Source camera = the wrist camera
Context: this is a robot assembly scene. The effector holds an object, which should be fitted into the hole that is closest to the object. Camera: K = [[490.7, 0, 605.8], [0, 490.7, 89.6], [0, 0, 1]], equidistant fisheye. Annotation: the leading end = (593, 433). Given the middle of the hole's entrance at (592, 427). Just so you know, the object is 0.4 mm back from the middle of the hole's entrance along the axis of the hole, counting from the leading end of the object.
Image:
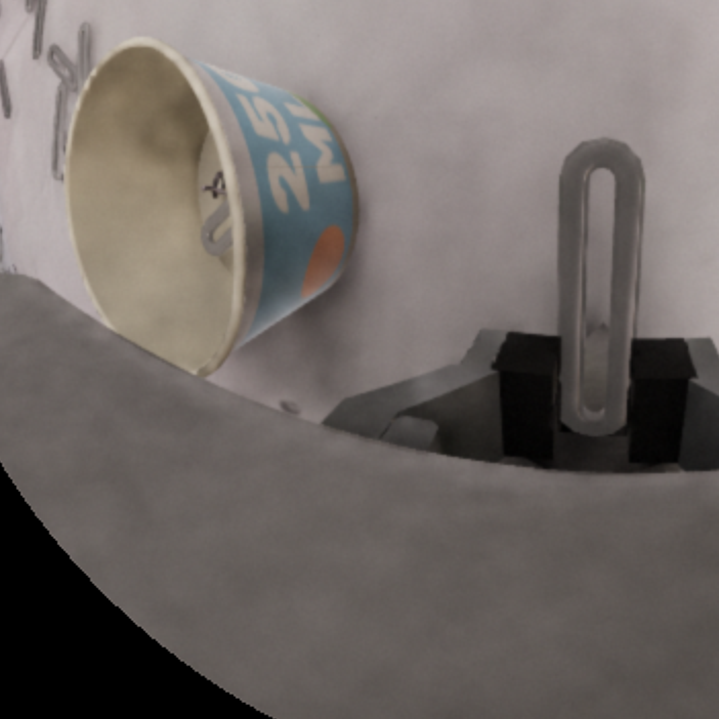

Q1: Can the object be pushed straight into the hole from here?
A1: No. Tilt the object's back end 6° further from the camera, pivoting on its leading end. Move the object 2.7 mm further from the camera. Then push it straight in.
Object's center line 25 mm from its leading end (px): (596, 330)
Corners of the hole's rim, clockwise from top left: (555, 418), (631, 422), (631, 436), (552, 431)
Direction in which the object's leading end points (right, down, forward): [-0.04, 1.00, 0.01]
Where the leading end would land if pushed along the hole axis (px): (593, 434)
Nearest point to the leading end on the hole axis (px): (592, 426)
